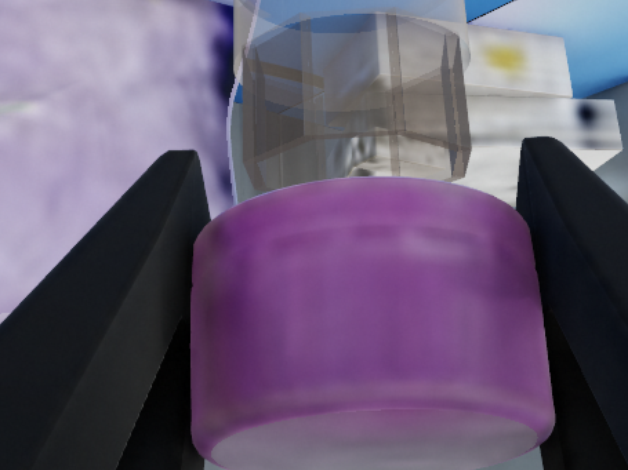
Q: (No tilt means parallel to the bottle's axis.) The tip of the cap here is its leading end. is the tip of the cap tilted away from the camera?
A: yes
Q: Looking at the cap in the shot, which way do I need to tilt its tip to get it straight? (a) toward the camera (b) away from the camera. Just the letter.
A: a
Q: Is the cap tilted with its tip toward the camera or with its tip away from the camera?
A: It's tilted 9° with its tip away from the camera.
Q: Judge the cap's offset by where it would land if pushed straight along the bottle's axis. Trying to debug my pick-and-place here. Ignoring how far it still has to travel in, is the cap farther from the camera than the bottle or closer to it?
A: Closer
